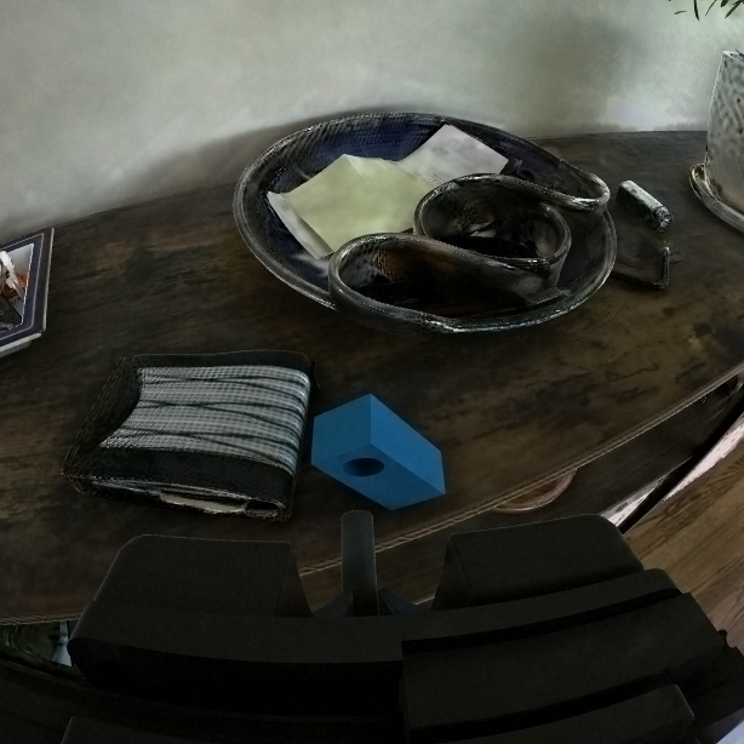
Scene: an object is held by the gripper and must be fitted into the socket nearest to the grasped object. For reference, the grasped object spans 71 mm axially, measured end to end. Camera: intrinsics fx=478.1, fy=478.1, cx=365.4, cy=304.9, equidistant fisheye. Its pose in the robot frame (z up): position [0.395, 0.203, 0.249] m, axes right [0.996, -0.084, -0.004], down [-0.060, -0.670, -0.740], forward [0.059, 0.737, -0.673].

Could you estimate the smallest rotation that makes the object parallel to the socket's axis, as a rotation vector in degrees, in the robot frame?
[-3, 0, -2]
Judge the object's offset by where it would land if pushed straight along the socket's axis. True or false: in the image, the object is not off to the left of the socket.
False
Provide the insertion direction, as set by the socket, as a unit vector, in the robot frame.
[0.08, 1.00, 0.00]
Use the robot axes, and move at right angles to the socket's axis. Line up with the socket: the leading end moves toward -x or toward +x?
+x
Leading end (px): (356, 513)
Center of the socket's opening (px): (363, 467)
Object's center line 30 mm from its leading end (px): (359, 593)
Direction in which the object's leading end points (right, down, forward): [-0.04, -0.71, 0.70]
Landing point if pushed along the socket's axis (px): (357, 468)
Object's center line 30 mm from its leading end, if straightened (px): (356, 593)
